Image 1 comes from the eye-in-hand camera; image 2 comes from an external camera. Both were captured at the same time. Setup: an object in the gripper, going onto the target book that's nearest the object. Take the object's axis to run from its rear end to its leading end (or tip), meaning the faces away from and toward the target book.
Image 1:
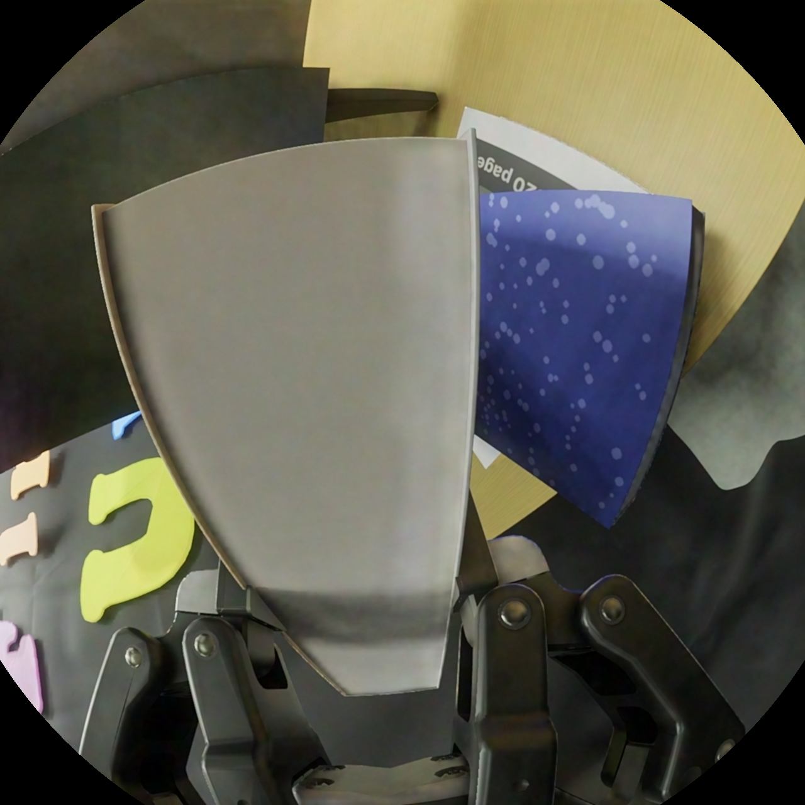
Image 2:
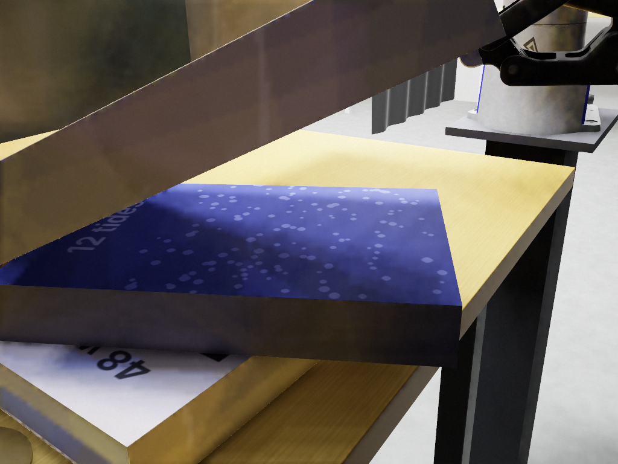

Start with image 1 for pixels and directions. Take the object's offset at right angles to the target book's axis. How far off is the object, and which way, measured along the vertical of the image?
15.1 mm toward the bottom
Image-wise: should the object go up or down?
Up
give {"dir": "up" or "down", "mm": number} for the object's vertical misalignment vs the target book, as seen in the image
{"dir": "down", "mm": 15.1}
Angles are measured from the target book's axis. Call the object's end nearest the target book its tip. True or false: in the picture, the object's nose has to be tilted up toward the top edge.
True
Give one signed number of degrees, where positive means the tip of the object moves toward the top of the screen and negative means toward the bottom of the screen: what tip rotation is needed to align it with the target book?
12
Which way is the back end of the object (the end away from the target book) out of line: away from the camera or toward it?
Away from the camera
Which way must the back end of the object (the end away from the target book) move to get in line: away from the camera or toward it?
Toward it
